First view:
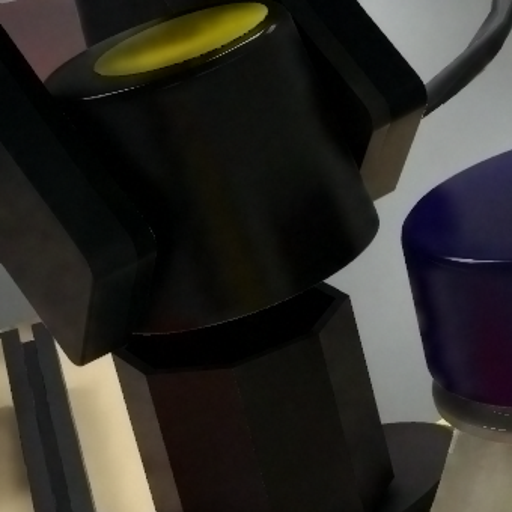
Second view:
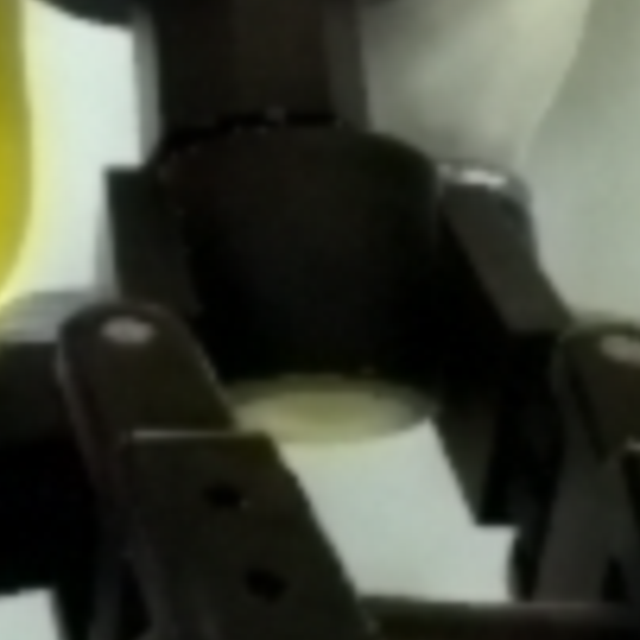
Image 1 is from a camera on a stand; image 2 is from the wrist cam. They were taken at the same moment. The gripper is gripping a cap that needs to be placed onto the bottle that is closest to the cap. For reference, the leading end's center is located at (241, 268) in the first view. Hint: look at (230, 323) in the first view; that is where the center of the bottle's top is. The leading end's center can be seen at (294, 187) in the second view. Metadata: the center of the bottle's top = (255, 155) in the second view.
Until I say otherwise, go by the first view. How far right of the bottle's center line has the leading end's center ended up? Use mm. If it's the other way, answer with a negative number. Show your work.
Leading end at (241, 268), bottle at (230, 323)
Gap along the axis ≈ 4.7 mm
Pushed straight on, it lands at (251, 307)
Its miss has a component of 24.6 px right
Scale that way ≈ 9.2 px/mm
Offset = 24.6 / 9.2 = 2.7 mm
Answer: 2.7
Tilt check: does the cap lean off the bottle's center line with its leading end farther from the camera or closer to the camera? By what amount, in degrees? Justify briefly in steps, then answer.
Leading end at (241, 268)
20 mm back along its center line: (179, 100)
If it were straight, that would be at (196, 96)
The difference has a component of 1.3 px farther from the camera
At about 2.6 px/mm, that's 1.3 / 2.6 = 0.5 mm
Its back end leans asin(0.5 / 20) = 1° that way, so its leading end points closer to the camera
Answer: closer, 1°
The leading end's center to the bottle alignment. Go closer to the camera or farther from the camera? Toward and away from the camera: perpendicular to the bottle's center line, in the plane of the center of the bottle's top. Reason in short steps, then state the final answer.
The first view: leading end at (241, 268), bottle at (230, 323)
The second view: leading end at (294, 187), bottle at (255, 155)
Let g be the gap along the axis, d the offset away from the first view's camera, and s the offset to the right in the first view
s ≈ 2.7 mm
In the first view it looks 5.5 mm out along the axis: 0.94 g + 0.35 d = 5.5
In the second view it looks 4.1 mm out along the axis: 0.93 g - 0.29 d + 0.22 s = 4.1
Solving: g = 4.7 mm, d = 3.0 mm
Answer: closer
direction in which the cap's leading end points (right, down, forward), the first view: [0.30, 0.88, 0.36]
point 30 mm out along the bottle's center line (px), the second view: (280, 413)
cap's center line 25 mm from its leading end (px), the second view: (303, 402)
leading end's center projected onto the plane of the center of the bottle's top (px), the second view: (290, 149)
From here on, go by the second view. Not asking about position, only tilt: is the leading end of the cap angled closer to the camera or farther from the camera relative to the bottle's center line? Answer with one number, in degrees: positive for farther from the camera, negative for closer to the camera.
4
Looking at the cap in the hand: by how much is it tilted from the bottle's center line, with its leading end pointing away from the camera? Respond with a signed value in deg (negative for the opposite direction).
4
